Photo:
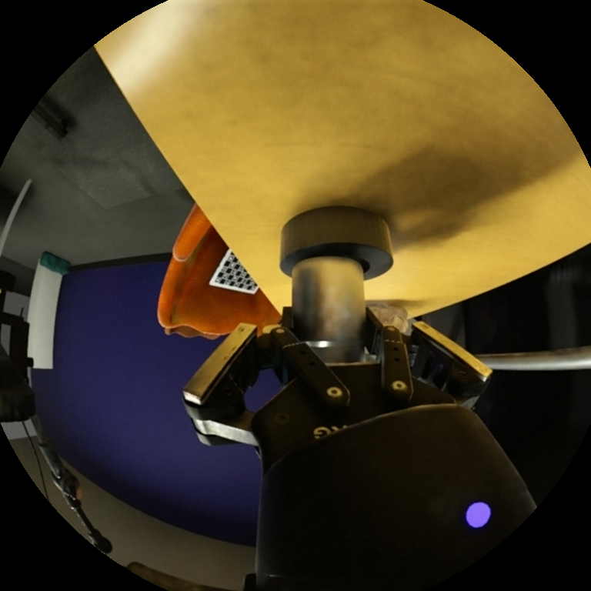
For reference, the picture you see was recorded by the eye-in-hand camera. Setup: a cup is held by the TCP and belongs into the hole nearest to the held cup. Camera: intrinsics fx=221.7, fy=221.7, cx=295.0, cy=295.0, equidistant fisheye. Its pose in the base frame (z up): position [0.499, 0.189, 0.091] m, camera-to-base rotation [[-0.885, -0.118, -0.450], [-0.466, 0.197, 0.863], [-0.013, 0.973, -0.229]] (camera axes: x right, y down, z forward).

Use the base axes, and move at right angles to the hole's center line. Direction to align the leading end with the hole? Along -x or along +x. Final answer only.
-x
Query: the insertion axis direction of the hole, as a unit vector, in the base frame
[0.00, 0.00, -1.00]
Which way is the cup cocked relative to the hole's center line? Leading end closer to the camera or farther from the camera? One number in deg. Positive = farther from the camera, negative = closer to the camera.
-5
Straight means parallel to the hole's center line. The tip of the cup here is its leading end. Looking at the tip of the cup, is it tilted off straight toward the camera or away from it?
Toward
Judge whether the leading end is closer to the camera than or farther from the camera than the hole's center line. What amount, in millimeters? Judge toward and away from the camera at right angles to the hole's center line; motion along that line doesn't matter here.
Can't tell exactly from this view: probably between 18.0 mm closer and 7.0 mm closer. I'd look again from closer, or from another side.
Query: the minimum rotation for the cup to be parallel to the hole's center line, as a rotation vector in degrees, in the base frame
[4, 3, 0]
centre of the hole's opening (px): (336, 268)
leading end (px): (327, 265)
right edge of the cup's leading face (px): (359, 264)
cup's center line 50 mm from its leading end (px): (328, 331)
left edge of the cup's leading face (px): (295, 266)
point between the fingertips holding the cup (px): (325, 316)
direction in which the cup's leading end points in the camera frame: [0.00, -0.99, 0.14]
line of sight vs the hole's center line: 70 degrees
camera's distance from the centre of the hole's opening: 18.5 cm
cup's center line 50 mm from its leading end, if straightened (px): (328, 331)
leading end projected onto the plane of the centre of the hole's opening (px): (327, 262)
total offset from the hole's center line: 17.3 mm
